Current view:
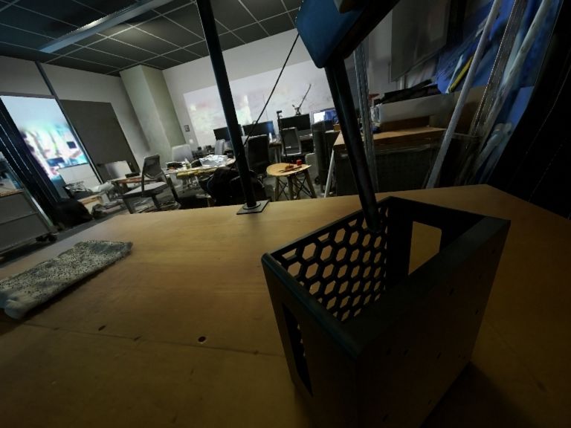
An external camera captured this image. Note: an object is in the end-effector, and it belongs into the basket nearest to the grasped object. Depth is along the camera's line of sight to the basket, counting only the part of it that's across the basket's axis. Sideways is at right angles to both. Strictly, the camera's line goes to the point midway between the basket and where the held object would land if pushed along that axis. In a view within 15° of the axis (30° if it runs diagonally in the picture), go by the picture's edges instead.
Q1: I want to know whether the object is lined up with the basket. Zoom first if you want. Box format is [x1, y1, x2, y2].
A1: [220, 88, 560, 428]
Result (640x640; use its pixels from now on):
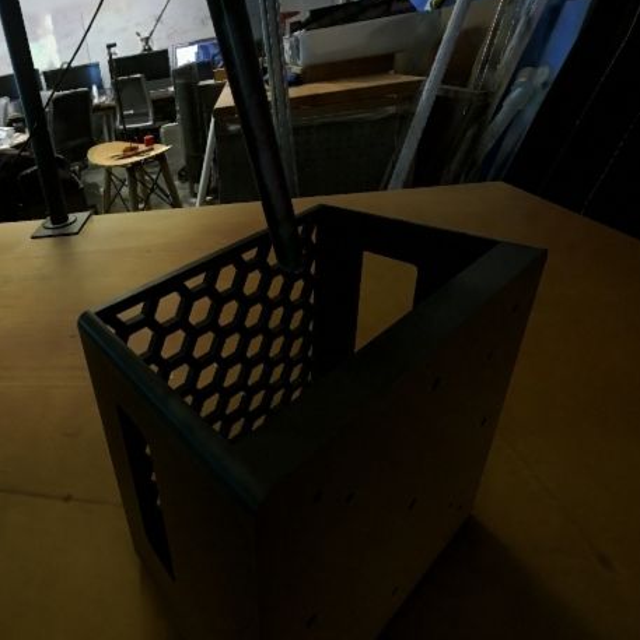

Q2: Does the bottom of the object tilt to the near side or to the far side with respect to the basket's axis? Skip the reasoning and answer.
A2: far side

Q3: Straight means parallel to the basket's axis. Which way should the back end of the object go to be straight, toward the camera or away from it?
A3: Away from the camera, by 9.5°.

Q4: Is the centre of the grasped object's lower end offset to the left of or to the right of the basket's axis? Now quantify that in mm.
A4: 1 mm left

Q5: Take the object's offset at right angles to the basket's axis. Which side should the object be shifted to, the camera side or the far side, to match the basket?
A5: The camera side, 4 mm.

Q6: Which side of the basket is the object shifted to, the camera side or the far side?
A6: The far side, 4 mm.

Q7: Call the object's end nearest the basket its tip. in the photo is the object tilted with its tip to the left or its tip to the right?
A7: right

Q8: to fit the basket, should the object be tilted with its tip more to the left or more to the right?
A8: left

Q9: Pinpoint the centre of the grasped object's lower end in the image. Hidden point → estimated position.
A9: x=292, y=265

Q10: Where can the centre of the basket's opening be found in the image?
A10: x=296, y=277

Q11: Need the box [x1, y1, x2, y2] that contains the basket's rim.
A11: [92, 205, 501, 447]

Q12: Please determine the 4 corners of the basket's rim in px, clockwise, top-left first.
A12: x=92, y=313, x=323, y=205, x=501, y=242, x=232, y=447

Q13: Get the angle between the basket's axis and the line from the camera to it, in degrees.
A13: 59.7

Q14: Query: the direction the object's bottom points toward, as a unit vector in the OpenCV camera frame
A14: [0.38, 0.81, 0.44]

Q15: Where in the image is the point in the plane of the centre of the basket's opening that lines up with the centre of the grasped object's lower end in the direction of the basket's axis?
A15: x=292, y=271
